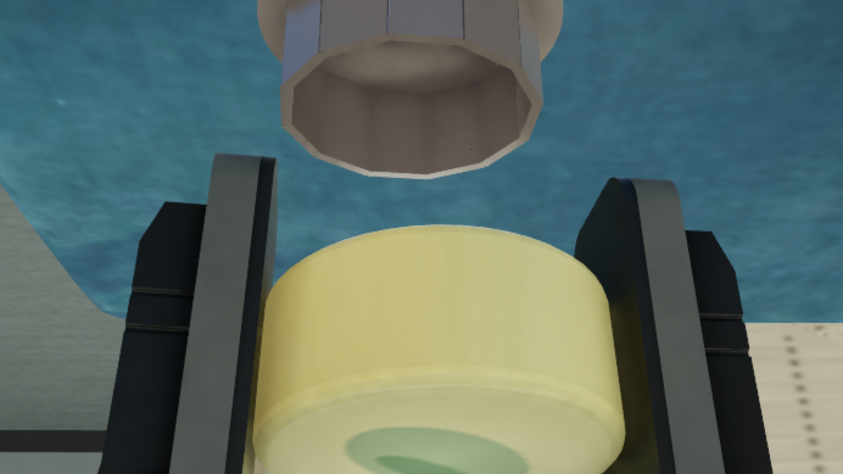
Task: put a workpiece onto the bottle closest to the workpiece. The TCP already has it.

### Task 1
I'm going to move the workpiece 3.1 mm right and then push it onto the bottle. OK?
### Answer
No. That move goes the wrong way. Swing the workpiece's back end 6° to the far side, pivoting on its leading end. Move the workpiece 3.1 mm left. Then slide it straight on.
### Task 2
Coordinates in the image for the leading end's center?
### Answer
[435, 313]
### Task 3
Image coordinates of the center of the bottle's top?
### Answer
[409, 114]
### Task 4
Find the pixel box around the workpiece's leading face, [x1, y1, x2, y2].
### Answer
[264, 219, 607, 384]
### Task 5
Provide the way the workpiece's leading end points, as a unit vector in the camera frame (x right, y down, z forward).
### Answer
[-0.02, -0.83, 0.56]
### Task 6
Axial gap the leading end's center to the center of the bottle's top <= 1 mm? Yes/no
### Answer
no
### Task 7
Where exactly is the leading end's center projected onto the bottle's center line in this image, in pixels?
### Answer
[409, 312]
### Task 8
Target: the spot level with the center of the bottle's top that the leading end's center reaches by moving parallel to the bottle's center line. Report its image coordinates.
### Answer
[433, 115]
